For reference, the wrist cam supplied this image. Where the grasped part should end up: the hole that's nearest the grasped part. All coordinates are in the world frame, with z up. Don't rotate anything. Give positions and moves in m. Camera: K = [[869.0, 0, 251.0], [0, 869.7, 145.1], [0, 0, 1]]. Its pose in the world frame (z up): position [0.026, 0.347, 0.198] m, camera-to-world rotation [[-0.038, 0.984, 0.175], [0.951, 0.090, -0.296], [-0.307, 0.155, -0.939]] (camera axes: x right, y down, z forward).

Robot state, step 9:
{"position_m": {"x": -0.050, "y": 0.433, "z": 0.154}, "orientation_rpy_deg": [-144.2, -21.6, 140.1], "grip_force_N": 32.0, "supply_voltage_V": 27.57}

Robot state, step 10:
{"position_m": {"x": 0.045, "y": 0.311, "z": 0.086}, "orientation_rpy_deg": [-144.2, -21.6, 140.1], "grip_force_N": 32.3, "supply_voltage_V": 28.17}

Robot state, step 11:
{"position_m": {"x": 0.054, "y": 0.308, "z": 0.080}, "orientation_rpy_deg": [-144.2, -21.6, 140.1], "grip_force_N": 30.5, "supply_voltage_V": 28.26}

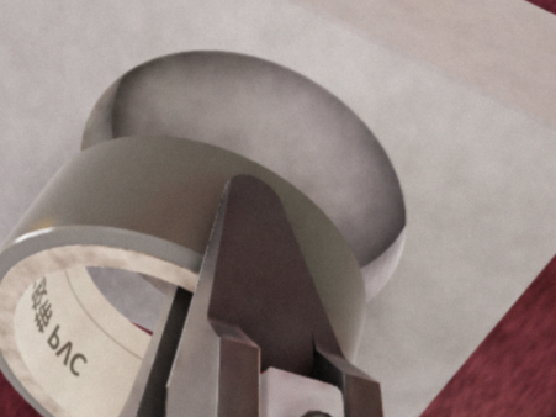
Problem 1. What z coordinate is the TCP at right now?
0.080 m

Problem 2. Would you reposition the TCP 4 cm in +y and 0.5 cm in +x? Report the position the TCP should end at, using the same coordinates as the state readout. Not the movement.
{"x": 0.059, "y": 0.348, "z": 0.080}

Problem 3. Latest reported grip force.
30.5 N
